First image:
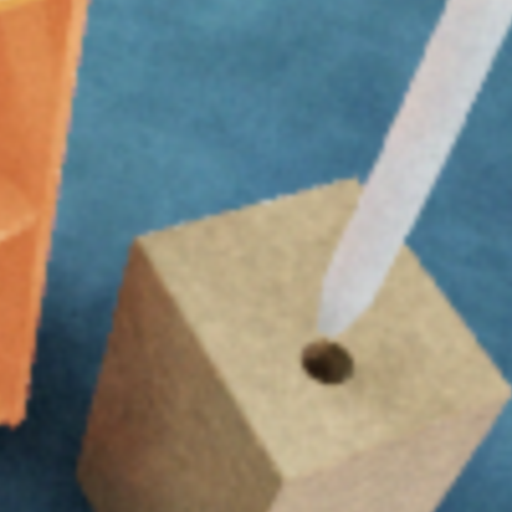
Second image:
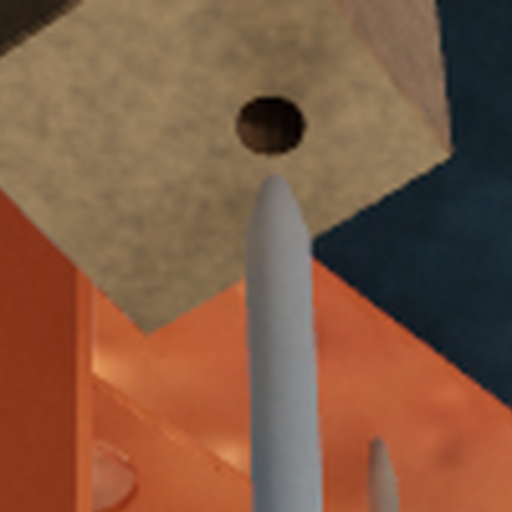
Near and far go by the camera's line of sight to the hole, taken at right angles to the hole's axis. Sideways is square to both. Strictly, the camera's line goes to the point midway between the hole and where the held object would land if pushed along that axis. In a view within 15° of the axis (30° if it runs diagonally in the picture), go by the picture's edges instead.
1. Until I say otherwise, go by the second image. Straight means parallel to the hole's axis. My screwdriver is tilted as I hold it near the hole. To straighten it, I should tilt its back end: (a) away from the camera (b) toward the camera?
a

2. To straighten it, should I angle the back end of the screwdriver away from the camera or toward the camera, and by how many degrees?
Away from the camera, 1.9 degrees

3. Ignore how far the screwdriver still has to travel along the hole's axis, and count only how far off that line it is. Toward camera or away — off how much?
1.5 mm away from the camera.

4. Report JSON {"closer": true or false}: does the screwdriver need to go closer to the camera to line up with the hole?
{"closer": true}
